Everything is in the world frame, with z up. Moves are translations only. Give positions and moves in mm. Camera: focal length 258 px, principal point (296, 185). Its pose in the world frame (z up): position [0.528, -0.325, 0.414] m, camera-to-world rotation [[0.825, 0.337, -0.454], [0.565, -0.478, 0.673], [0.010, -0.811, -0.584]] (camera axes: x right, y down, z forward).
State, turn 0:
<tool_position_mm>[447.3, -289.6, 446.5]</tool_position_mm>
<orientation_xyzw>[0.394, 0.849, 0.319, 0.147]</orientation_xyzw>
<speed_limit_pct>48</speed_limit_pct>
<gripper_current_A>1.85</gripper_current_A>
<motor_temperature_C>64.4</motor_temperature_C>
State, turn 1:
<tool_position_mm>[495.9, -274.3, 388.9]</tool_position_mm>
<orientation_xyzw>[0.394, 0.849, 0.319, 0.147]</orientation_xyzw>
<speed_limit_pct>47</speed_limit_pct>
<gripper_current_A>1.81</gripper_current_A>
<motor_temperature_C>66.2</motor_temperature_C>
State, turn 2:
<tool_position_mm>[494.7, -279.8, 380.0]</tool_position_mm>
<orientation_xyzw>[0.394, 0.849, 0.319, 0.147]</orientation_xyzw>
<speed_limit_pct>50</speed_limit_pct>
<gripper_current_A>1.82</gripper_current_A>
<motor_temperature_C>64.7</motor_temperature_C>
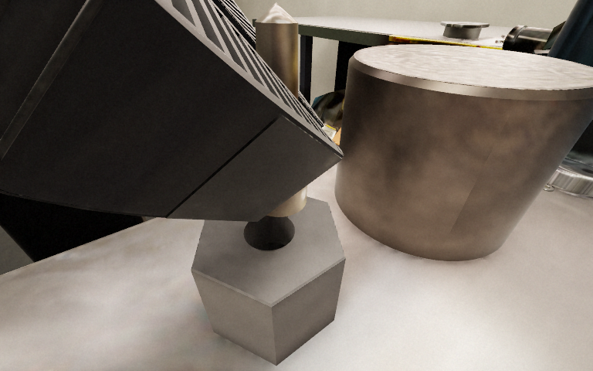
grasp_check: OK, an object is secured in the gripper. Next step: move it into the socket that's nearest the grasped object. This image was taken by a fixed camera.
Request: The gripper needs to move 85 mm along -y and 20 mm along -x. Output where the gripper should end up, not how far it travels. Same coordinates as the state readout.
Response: [474.7, -364.8, 380.0]

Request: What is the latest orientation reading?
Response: [0.394, 0.849, 0.319, 0.147]

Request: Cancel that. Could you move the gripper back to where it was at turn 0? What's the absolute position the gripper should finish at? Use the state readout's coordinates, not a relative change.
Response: [447.3, -289.6, 446.5]

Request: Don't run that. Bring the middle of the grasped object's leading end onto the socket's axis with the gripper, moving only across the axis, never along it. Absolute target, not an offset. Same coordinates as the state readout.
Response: [491.7, -281.6, 380.0]
